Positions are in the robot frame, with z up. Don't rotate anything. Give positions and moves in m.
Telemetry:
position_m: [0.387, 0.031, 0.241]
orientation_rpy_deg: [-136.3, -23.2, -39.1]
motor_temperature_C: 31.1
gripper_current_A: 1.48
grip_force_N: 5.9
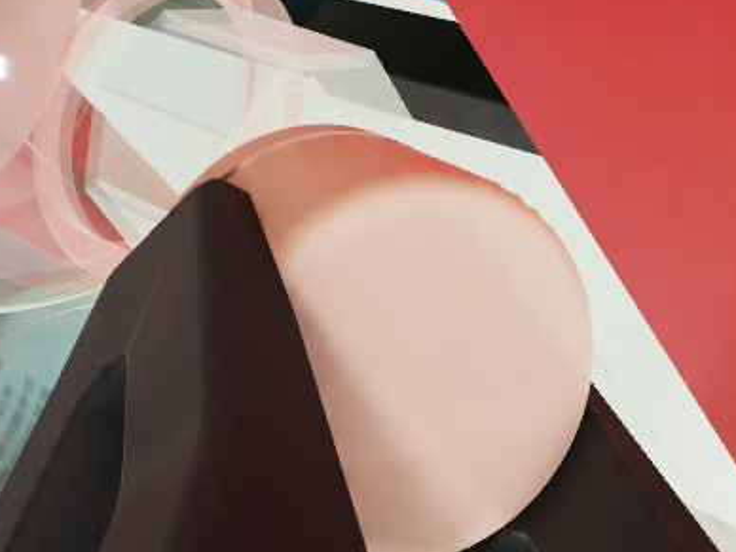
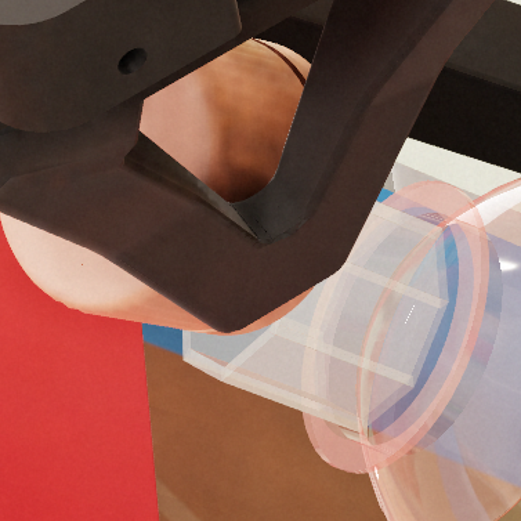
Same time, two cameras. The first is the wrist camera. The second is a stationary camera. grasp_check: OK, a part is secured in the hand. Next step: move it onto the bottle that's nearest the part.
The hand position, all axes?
[0.387, 0.031, 0.241]
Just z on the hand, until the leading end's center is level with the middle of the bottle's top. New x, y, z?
[0.387, 0.031, 0.233]
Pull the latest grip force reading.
5.9 N
